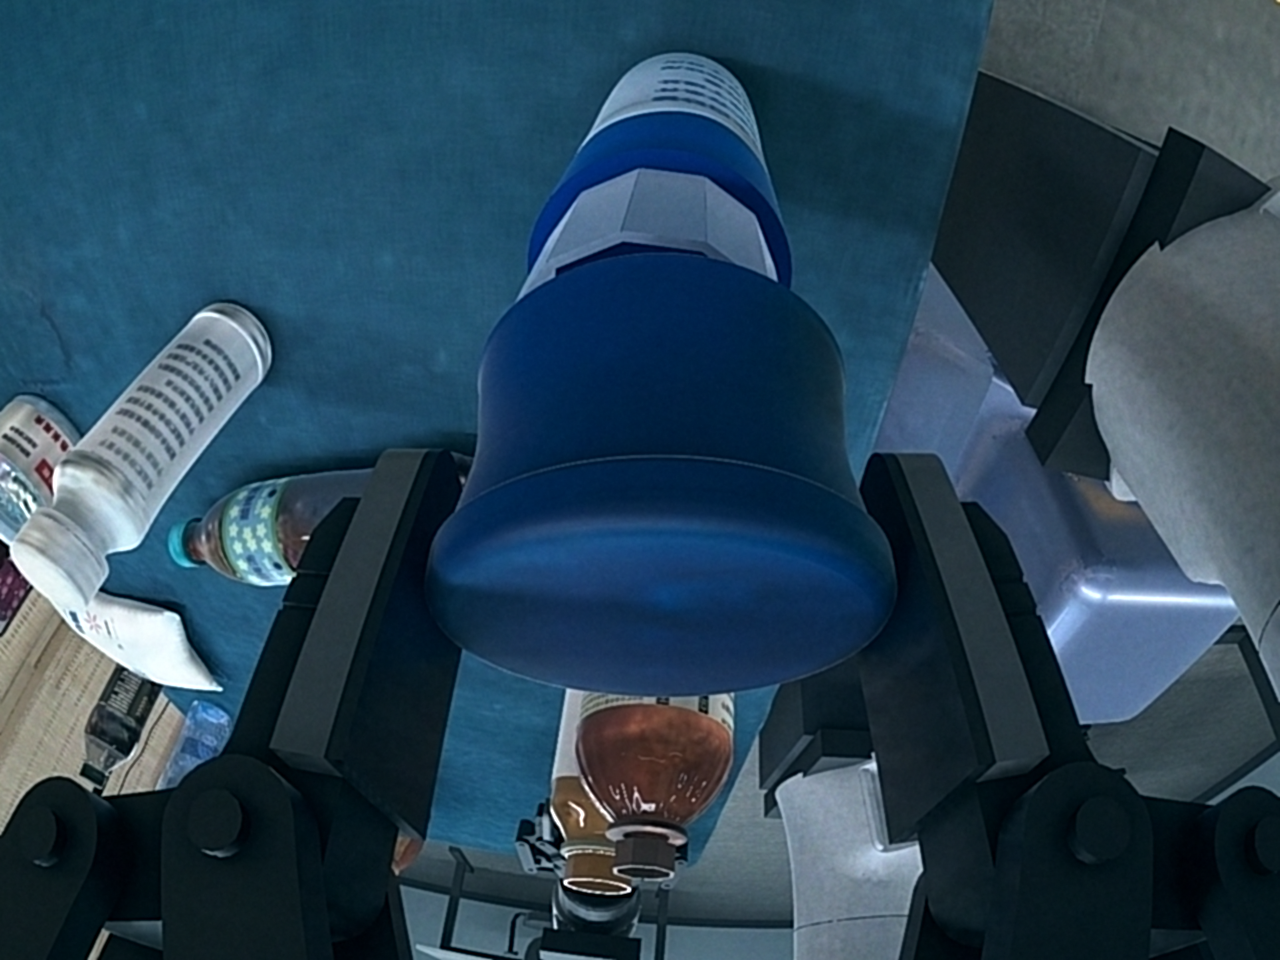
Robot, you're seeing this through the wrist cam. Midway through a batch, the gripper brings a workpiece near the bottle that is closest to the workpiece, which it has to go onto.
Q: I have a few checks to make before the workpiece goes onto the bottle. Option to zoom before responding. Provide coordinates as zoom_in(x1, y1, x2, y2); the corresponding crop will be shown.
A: zoom_in(530, 160, 1160, 790)
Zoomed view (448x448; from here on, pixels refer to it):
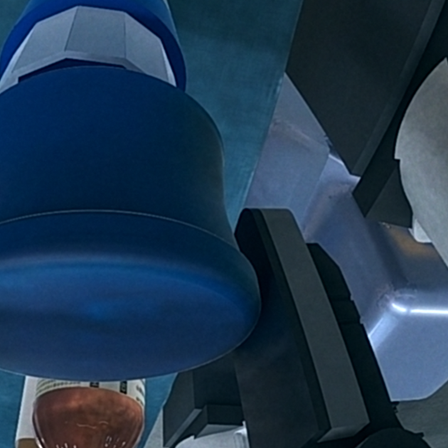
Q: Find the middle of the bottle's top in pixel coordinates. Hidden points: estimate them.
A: [82, 147]
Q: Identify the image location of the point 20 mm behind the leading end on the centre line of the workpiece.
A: [93, 267]
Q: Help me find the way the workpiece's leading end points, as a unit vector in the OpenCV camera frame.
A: [0.02, -0.83, 0.56]
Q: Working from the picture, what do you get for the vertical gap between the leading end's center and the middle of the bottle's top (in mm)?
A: 6.8
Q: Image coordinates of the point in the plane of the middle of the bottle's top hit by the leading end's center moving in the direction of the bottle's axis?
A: [95, 149]
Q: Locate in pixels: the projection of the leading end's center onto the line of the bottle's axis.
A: [80, 167]
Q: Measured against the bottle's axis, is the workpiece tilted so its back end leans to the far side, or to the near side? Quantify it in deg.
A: 13° to the far side
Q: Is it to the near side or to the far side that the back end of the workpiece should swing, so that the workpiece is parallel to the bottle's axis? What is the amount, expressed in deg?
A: 13° to the near side
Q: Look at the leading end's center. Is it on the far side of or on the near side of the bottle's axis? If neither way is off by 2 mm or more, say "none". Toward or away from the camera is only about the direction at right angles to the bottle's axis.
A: none
